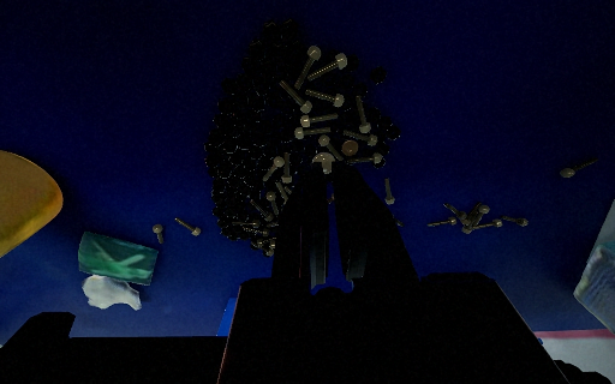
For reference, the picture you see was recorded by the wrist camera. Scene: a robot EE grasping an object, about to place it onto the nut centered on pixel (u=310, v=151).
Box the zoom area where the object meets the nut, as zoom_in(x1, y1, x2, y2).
zoom_in(250, 90, 380, 220)
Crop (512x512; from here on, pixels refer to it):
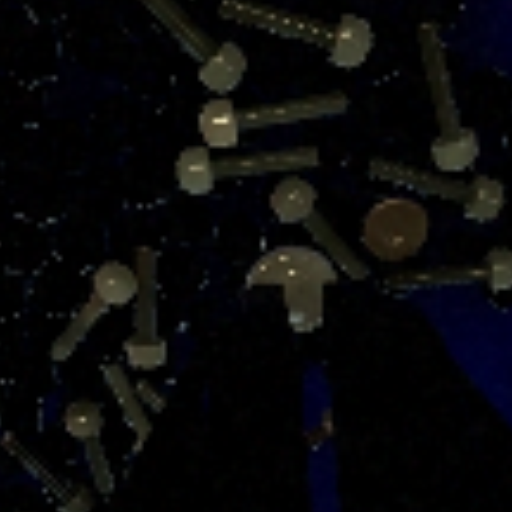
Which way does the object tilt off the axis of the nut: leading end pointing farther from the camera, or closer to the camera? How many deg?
Can't tell exactly from this view: somewhere between 7 degrees closer and 25 degrees farther. I'd look again from closer, or from another side.
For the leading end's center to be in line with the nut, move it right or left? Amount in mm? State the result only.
6.3 mm left
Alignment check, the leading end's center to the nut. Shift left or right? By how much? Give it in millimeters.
6.3 mm left
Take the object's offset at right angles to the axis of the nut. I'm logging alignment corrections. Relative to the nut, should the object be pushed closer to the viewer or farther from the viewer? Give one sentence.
It should be pushed farther from the viewer.
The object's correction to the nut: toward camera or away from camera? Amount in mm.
Away from camera, 4.3 mm.
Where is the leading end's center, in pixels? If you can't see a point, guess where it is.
[290, 287]
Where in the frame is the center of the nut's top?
[239, 242]
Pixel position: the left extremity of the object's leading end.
[245, 293]
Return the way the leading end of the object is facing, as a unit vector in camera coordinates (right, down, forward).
[-0.02, -0.59, 0.81]
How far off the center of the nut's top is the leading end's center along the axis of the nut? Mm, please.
25.7 mm
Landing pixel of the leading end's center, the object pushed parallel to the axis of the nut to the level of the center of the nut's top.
[277, 211]
